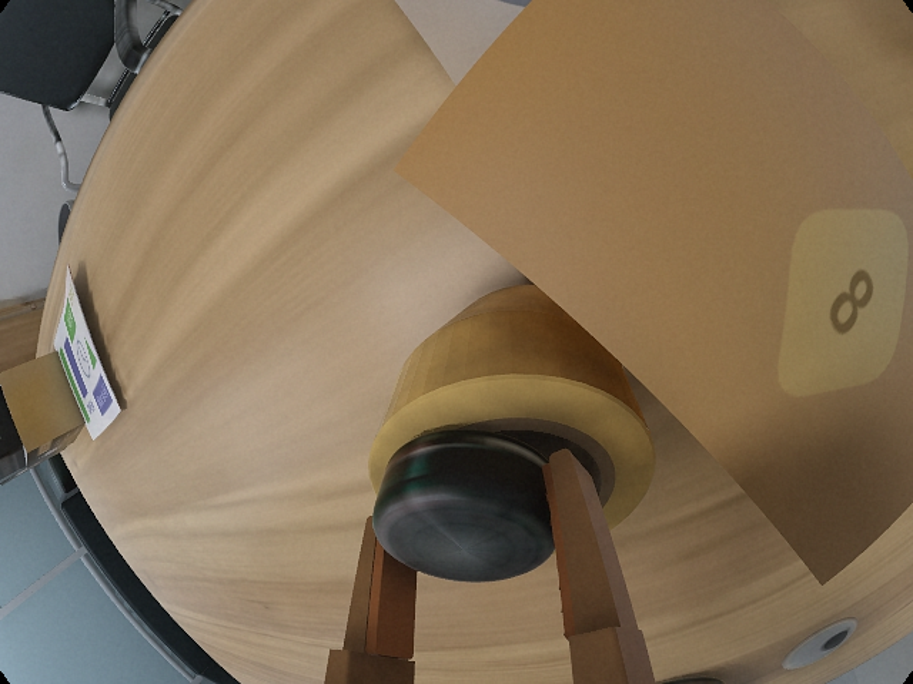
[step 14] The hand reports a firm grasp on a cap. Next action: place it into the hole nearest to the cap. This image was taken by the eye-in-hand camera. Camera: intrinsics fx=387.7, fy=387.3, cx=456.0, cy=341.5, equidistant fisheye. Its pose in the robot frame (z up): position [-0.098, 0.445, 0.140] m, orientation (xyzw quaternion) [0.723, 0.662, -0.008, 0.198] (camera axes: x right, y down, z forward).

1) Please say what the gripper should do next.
Shift the cap 10.0 mm right and 3.3 mm to the far side. Then guide it straight in.
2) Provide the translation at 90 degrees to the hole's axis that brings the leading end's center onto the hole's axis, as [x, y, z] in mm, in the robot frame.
[4.3, 9.3, -2.6]
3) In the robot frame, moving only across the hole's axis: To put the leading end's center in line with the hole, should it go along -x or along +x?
+x
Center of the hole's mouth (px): (512, 494)
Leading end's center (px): (470, 490)
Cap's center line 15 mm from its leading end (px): (464, 543)
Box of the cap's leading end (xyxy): [385, 427, 558, 534]
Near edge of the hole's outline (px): (518, 430)
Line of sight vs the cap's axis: 52°
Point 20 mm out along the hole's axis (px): (512, 565)
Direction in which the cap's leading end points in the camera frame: [0.11, -0.50, 0.86]
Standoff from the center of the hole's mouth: 1.7 mm
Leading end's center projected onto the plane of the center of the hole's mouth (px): (471, 484)
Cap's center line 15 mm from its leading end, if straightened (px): (466, 544)
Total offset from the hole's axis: 10.6 mm
